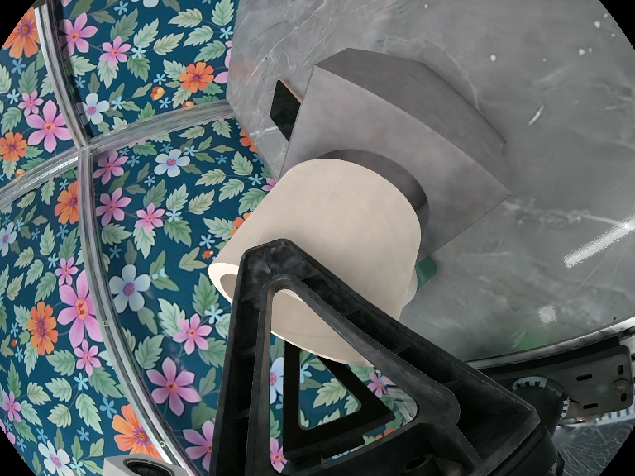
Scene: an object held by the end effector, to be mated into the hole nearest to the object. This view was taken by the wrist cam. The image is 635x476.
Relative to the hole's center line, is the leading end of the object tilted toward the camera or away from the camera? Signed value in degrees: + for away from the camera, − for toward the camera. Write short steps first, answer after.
If it were straight, the object would be seen about 52° from end-on
It's seen about 51° from end-on
Its rear end leans 52 - 51 = 1° toward the camera, so its leading end points away from the camera
Answer: 1

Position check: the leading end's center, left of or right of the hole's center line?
left

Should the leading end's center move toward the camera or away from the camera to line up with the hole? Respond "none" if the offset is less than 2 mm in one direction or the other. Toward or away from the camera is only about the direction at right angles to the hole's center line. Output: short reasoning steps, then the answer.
Leading end at (343, 225), hole at (361, 208)
Gap along the axis ≈ 26.3 mm
Pushed straight in, it lands at (358, 193)
Its miss has a component of 12.0 px toward the camera
Scale that way ≈ 1.17 px/mm
Offset = 12.0 / 1.17 = 10.3 mm
Answer: away

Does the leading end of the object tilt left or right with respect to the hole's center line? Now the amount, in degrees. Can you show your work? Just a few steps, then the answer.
Leading end at (343, 225)
50 mm back along its center line: (299, 308)
If it were straight, that would be at (303, 310)
The difference has a component of 4.8 px left
At about 2.38 px/mm, that's 4.8 / 2.38 = 2.0 mm
Its rear end leans asin(2.0 / 50) = 2° that way, so its leading end points right
Answer: right, 2 degrees
